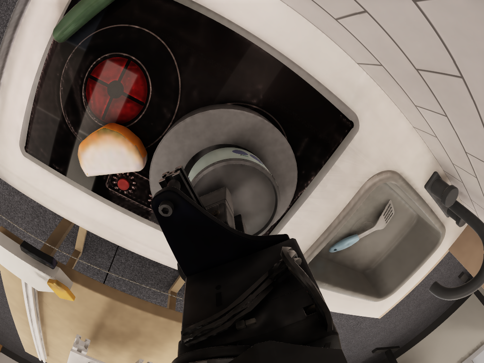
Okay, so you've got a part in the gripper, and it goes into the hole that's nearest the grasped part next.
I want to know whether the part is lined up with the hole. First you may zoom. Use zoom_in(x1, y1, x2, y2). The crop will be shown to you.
zoom_in(140, 110, 310, 280)
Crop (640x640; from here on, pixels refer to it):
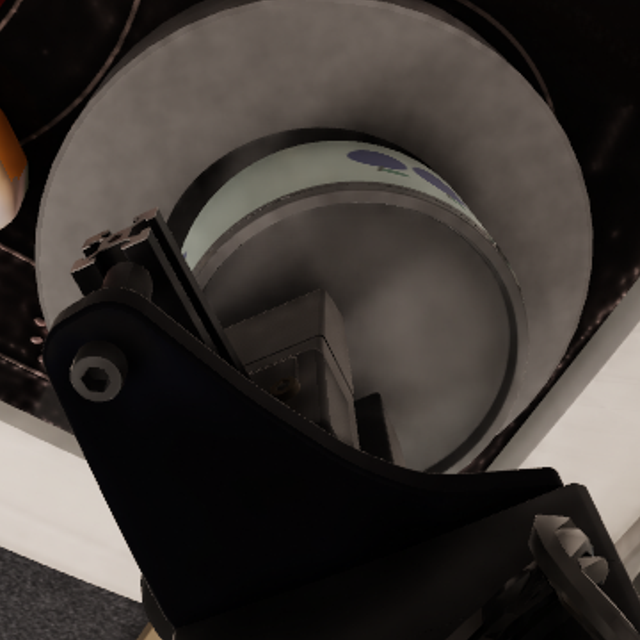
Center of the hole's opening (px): [317, 283]
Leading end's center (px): [334, 295]
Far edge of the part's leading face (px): [351, 429]
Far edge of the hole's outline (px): [335, 415]
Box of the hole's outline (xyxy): [155, 127, 476, 417]
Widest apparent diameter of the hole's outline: 323 px
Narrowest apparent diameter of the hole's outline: 287 px
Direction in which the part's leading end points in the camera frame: [-0.16, -0.37, 0.91]
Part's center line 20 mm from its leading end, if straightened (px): [341, 347]
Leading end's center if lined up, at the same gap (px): [319, 295]
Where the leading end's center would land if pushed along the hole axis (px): [332, 284]
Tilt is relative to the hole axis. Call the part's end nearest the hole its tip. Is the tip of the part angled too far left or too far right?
Too far left
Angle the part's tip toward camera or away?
toward
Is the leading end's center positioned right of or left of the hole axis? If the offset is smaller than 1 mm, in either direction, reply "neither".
Right
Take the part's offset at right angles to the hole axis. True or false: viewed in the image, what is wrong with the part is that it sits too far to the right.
True
